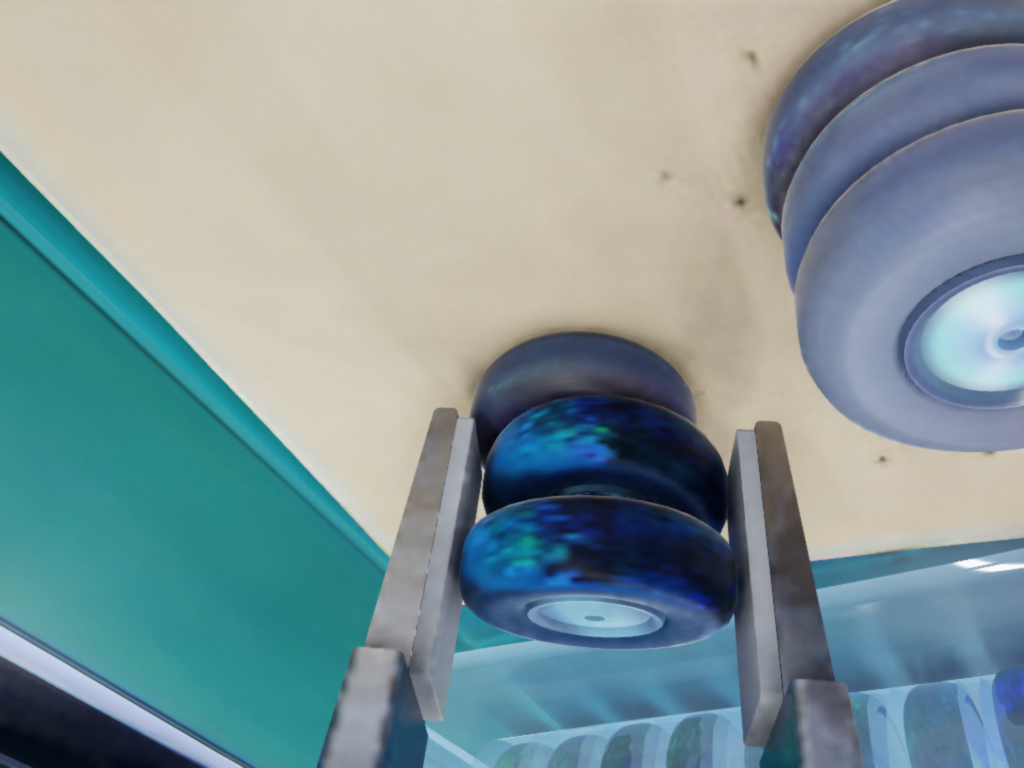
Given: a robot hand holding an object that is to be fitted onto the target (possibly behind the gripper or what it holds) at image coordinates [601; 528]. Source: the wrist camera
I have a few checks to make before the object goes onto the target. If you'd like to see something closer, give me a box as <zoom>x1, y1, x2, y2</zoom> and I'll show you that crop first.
<zoom>450, 250, 900, 700</zoom>
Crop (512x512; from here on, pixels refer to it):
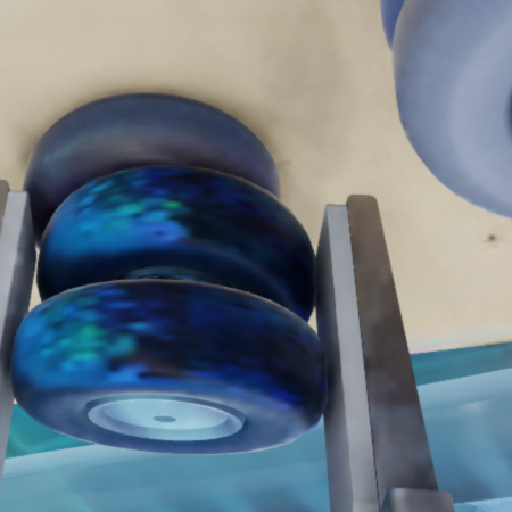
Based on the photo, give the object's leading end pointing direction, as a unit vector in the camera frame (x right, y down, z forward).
[0.09, -0.87, 0.48]
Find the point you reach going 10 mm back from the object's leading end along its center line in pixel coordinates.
(166, 394)
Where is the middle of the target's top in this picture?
(172, 316)
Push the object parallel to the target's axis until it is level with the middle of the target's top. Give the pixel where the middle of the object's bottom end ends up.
(171, 287)
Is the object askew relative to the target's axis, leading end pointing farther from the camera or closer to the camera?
closer
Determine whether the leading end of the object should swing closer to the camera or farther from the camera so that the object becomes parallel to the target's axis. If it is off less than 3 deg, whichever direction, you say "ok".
farther
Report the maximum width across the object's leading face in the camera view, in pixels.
284
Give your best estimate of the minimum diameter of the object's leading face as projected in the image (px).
97
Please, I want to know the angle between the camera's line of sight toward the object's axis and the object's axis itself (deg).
70
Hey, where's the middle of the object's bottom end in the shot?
(169, 326)
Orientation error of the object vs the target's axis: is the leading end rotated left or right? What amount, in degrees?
1 deg left
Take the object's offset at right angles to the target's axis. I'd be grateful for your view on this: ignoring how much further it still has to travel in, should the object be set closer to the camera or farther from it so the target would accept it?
farther
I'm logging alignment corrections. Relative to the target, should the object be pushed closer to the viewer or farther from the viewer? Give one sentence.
It should be pushed farther from the viewer.
